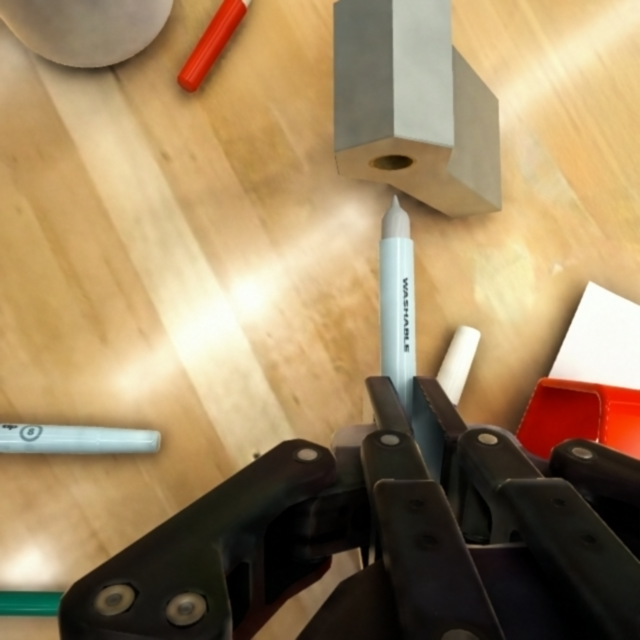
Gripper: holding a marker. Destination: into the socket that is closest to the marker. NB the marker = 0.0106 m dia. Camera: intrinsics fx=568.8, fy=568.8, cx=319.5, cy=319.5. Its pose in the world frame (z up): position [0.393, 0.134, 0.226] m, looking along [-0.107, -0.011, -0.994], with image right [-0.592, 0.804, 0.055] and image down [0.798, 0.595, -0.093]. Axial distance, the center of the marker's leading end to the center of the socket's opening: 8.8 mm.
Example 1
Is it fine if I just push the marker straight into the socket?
No. Tilt the marker's back end 2° to the far side, pivoting on its leading end. Move the marker 4 mm to the near side. Then push it straight in.
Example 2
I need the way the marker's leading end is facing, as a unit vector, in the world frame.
[-0.81, -0.59, -0.04]
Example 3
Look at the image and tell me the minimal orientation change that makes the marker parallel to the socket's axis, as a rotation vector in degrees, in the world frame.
[-1, 2, 0]
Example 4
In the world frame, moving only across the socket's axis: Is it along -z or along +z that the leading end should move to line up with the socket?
+z
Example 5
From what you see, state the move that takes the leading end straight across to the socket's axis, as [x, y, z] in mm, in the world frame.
[0.8, -1.0, 3.9]
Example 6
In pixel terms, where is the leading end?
x=394, y=195
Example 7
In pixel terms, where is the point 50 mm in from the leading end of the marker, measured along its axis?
x=397, y=358
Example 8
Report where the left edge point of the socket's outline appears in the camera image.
x=372, y=163
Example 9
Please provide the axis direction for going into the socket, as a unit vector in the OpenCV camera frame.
[0.00, -1.00, 0.09]
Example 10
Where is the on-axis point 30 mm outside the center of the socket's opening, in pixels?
x=393, y=261
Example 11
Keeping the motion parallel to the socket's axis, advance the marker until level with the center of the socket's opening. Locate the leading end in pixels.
x=394, y=167
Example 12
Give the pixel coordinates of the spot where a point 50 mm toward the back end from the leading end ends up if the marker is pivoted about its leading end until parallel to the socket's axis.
x=396, y=358
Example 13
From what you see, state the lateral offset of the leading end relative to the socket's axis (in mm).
4 mm
